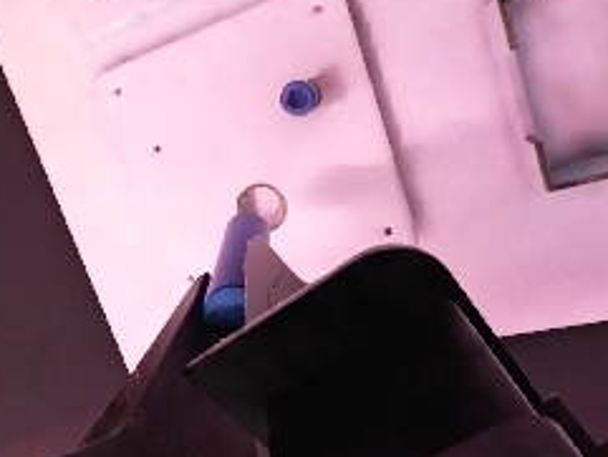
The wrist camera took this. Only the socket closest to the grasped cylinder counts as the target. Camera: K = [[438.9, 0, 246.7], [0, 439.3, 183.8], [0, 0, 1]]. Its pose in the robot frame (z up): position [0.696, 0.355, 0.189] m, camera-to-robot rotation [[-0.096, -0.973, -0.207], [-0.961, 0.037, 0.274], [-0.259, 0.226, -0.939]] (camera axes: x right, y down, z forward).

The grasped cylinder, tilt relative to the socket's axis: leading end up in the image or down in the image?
up
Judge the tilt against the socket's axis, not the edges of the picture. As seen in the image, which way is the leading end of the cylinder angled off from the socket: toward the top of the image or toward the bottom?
top
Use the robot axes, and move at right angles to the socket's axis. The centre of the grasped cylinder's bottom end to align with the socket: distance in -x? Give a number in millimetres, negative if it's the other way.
1.7
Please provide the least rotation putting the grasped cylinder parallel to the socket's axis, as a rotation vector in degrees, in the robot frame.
[-11, 4, 0]
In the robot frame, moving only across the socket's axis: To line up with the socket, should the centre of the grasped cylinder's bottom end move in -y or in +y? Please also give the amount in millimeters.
3.8 mm +y
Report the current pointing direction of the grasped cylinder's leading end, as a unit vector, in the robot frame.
[0.07, 0.19, -0.98]
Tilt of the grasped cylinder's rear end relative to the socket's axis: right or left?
right
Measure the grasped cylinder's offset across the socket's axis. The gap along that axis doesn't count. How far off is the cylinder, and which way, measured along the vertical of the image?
2.0 mm toward the top
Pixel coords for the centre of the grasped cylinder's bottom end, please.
[247, 233]
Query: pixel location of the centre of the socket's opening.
[261, 208]
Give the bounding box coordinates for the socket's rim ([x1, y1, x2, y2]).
[240, 187, 283, 229]
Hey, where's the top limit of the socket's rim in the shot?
[262, 186]
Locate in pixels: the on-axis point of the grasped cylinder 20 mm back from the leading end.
[243, 259]
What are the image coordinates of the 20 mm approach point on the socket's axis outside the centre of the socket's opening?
[249, 222]
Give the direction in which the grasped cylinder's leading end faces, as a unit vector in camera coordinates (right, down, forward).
[0.06, -0.28, 0.96]
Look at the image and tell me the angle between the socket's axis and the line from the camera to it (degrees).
21.0
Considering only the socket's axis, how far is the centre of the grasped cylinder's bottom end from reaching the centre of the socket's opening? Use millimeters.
Hard to tell at this size: about 25 to 44 mm. A closer look would help.
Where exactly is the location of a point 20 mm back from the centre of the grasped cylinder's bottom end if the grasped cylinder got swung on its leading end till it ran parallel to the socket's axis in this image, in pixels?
[230, 255]
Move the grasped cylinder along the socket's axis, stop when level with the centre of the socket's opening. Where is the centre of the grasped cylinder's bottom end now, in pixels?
[270, 204]
